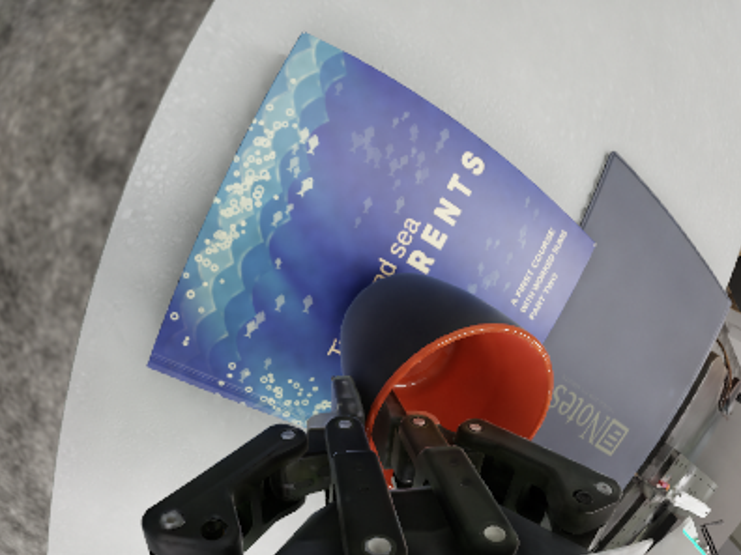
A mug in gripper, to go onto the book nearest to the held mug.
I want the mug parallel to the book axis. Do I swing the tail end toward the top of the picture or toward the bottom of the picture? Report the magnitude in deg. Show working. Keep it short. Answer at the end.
Leading end at [399, 331]
50 mm back along its center line: [434, 378]
If it were straight, that would be at [434, 369]
The difference has a component of 9.5 px toward the bottom of the picture
At about 1.95 px/mm, that's 9.5 / 1.95 = 4.9 mm
Its tail end leans asin(4.9 / 50) = 6° that way, so its leading end points toward the top of the picture
Answer: Up, 6 degrees
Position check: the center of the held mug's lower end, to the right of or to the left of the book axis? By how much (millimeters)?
Left, 4.3 mm
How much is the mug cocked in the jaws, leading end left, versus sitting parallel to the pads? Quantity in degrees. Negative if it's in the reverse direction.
5
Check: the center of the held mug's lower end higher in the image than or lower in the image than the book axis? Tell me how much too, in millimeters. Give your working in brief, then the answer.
Leading end at [399, 331], book at [404, 293]
Gap along the axis ≈ 9.9 mm
Pushed straight on, it lands at [394, 325]
Its miss has a component of 32.5 px toward the bottom of the picture
Scale that way ≈ 1.63 px/mm
Offset = 32.5 / 1.63 = 19.9 mm
Answer: Lower, 19.9 mm
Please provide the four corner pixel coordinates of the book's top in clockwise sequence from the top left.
[302, 30], [598, 243], [450, 477], [145, 366]
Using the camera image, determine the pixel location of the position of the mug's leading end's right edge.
[454, 330]
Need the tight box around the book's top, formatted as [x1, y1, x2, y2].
[145, 30, 598, 477]
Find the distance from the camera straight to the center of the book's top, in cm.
23.9 cm
